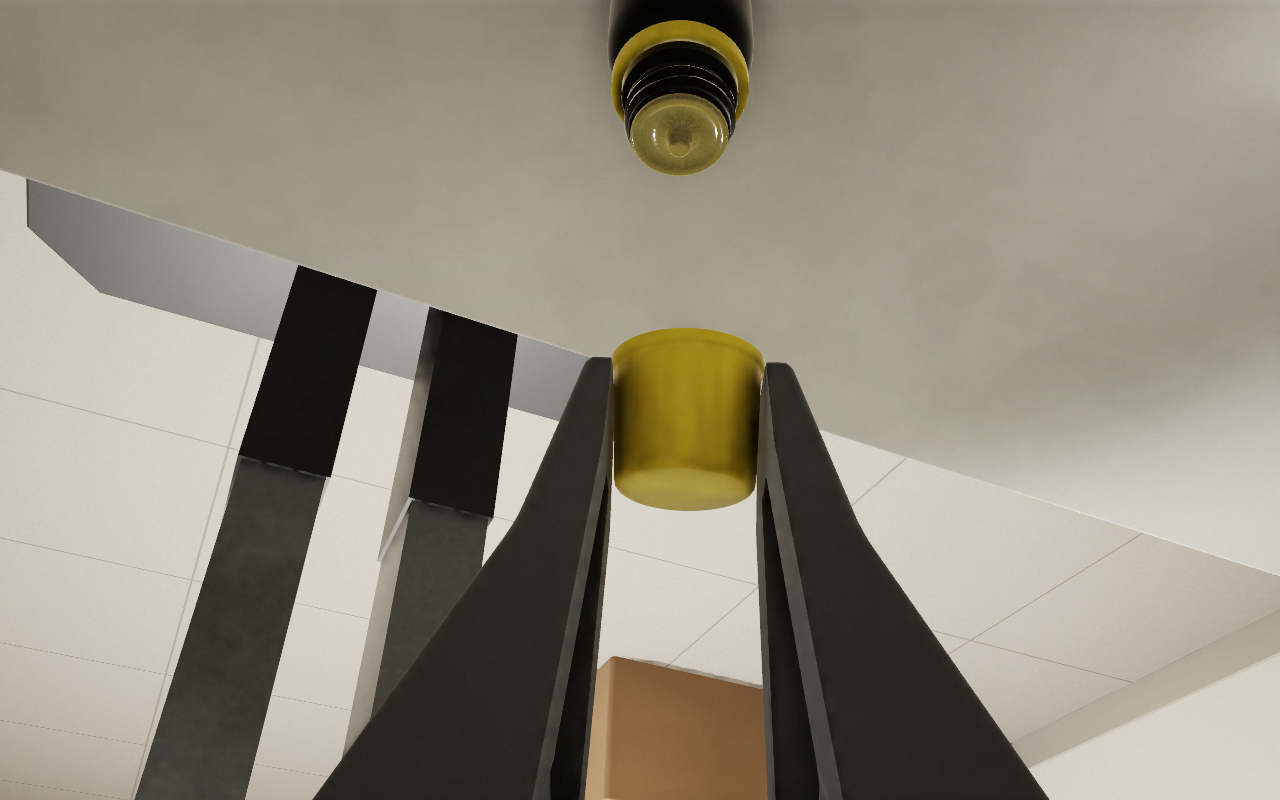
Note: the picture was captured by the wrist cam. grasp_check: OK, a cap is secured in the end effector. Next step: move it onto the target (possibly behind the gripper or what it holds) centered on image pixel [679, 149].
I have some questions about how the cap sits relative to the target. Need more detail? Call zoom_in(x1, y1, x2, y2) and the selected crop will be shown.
zoom_in(450, 110, 1010, 670)
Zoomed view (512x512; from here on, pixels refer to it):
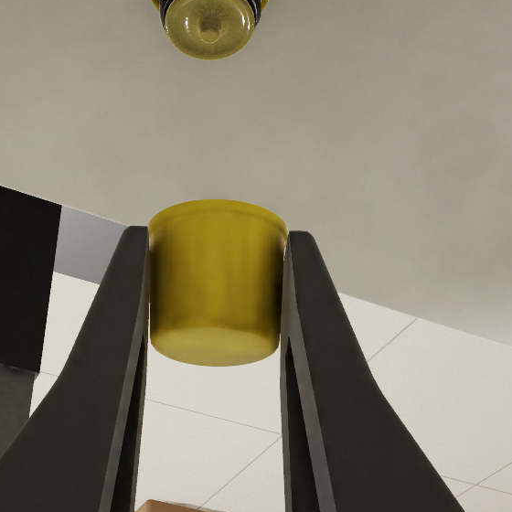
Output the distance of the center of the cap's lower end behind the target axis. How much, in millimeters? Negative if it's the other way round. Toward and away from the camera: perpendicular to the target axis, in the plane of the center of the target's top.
+8.2
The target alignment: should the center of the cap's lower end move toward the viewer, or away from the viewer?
Toward
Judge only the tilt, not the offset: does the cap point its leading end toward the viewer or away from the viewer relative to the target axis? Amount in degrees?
14.0 degrees toward
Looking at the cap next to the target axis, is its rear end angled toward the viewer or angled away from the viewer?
Away
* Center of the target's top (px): (209, 36)
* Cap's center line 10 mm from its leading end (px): (215, 291)
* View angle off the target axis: 38.6 degrees
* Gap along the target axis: 37.0 mm
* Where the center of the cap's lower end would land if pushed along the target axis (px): (217, 73)
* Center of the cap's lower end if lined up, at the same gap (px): (207, 196)
